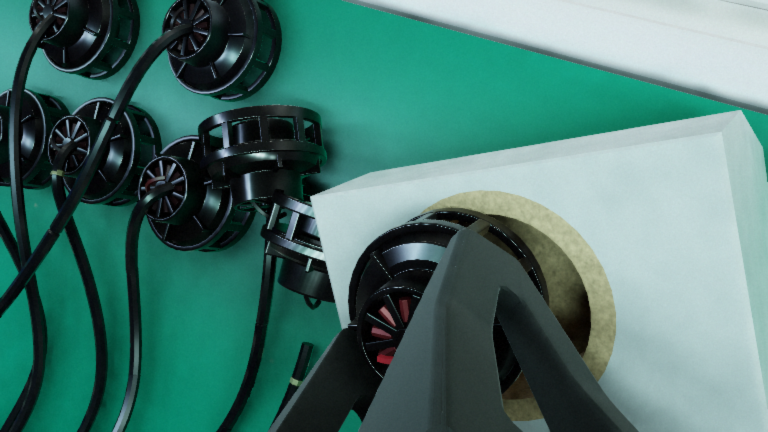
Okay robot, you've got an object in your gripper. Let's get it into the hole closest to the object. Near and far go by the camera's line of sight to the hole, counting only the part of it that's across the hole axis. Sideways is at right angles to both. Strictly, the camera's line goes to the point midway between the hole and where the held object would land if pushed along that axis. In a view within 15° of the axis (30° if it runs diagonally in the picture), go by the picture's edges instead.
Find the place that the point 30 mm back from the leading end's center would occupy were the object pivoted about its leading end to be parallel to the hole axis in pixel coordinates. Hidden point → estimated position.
(395, 348)
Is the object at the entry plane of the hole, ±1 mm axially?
yes
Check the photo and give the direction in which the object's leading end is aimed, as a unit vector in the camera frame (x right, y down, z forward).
[0.46, -0.24, 0.85]
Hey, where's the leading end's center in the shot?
(461, 295)
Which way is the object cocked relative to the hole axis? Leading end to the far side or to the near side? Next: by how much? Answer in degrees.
0 degrees
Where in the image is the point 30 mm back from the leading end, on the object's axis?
(396, 349)
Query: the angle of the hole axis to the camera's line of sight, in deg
30 degrees
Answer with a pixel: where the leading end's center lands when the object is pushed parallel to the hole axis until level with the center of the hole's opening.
(462, 294)
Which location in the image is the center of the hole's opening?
(494, 308)
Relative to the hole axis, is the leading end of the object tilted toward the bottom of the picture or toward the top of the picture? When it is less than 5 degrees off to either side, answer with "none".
none
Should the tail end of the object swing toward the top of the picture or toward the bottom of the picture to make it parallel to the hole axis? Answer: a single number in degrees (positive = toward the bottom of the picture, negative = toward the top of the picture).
-1
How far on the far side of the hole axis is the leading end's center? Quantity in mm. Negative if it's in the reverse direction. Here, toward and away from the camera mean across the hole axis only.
+3.6
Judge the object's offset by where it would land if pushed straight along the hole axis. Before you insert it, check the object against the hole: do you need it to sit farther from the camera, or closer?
Closer
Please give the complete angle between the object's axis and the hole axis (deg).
1 degree
